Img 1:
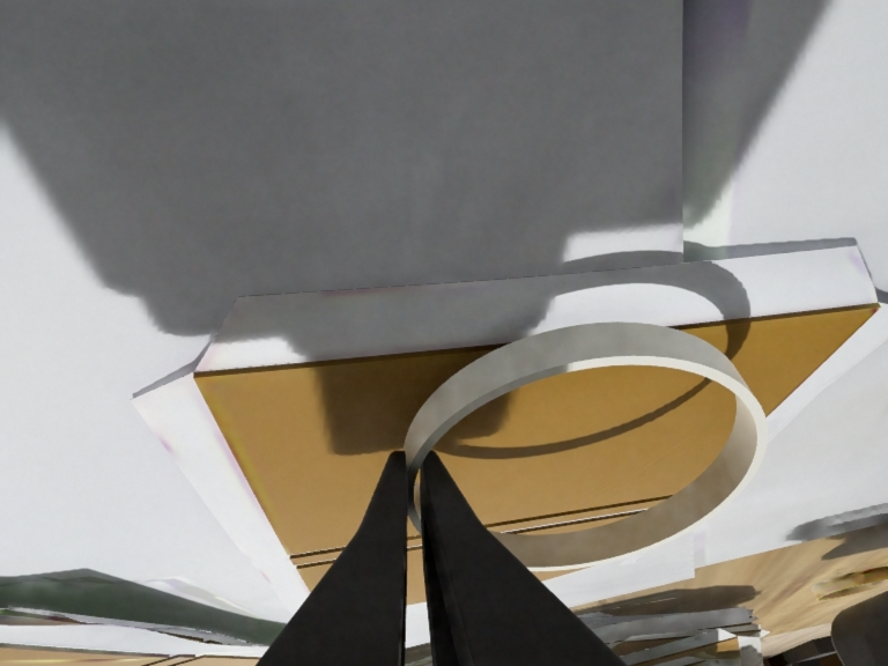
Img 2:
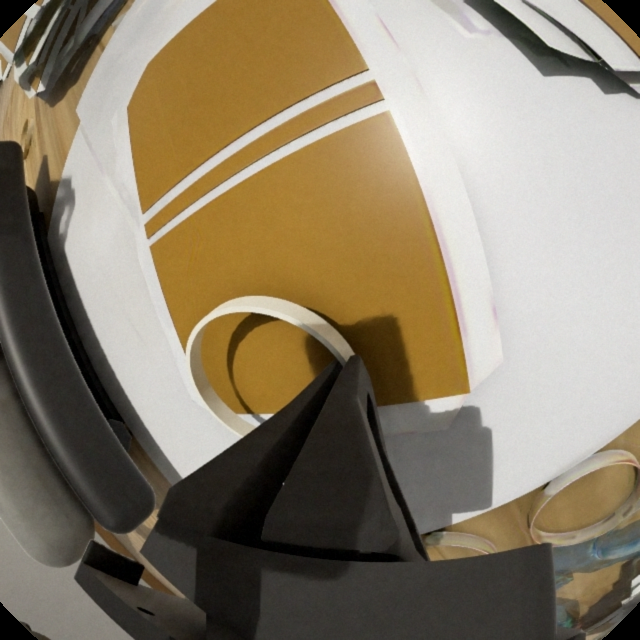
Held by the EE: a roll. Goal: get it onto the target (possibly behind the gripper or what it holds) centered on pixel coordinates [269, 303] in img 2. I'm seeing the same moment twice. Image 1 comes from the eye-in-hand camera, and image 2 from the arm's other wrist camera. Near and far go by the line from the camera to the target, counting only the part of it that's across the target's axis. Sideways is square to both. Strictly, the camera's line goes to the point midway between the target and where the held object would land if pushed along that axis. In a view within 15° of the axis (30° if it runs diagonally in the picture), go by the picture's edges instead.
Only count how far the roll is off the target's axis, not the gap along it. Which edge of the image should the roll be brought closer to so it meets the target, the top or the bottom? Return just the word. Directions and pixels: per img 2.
top
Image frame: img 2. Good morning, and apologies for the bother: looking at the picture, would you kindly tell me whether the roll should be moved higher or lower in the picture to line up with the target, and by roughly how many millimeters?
Higher, by 30.2 mm
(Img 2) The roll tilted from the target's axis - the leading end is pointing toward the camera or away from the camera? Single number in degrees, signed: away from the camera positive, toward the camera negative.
2
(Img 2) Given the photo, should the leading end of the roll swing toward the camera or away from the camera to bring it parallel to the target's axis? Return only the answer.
Toward
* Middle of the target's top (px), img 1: x=523, y=458
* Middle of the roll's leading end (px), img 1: x=572, y=451
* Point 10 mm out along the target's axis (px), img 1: x=532, y=490
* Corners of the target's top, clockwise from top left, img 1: x=188, y=381, x=886, y=309, x=686, y=496, x=286, y=556
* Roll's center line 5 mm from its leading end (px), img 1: x=577, y=469
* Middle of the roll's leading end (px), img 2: x=273, y=380
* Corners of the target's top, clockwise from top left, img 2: x=146, y=246, x=389, y=108, x=472, y=394, x=210, y=415
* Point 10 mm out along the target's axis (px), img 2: x=257, y=308
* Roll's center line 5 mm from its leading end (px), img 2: x=269, y=387
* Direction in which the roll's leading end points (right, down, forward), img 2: [0.24, -0.45, 0.86]
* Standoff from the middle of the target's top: 13.5 mm
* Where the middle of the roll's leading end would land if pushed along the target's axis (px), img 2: x=287, y=367
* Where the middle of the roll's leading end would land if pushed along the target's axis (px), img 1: x=556, y=402
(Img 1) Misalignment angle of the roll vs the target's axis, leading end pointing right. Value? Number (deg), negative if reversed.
1
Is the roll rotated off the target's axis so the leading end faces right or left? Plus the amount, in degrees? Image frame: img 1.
Right, 1°
